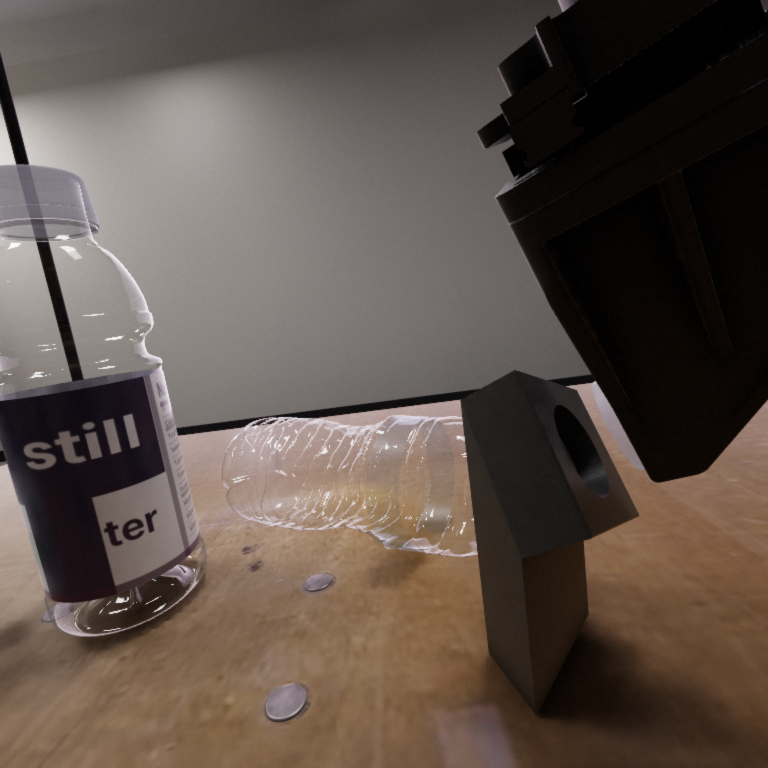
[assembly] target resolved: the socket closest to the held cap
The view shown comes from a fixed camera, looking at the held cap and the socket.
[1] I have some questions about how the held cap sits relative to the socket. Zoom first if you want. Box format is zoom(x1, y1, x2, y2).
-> zoom(510, 360, 710, 560)
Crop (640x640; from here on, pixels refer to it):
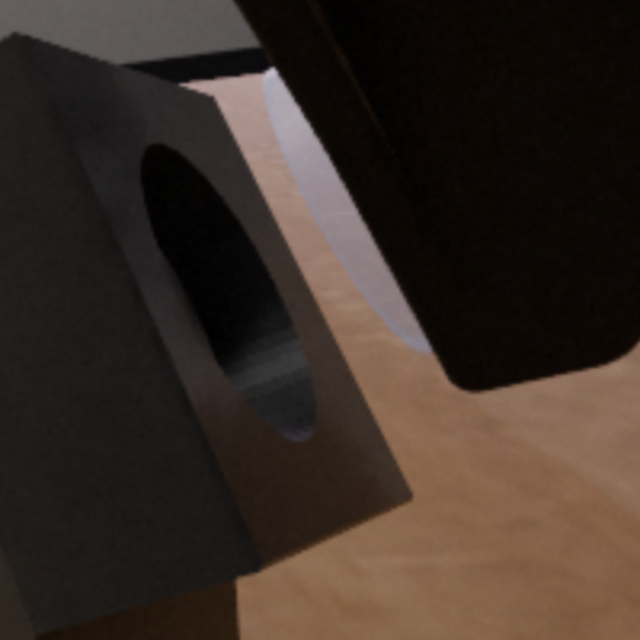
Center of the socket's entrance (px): [229, 286]
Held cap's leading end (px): [349, 206]
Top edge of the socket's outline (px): [154, 143]
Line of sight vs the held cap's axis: 78.7 degrees
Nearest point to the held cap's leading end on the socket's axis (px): [364, 232]
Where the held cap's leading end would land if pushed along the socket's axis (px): [215, 261]
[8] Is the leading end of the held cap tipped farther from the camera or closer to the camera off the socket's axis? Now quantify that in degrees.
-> 0.5 degrees farther
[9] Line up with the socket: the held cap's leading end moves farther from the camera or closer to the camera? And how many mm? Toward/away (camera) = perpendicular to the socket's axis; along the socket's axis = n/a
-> 0.4 mm farther
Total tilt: 0.5 degrees
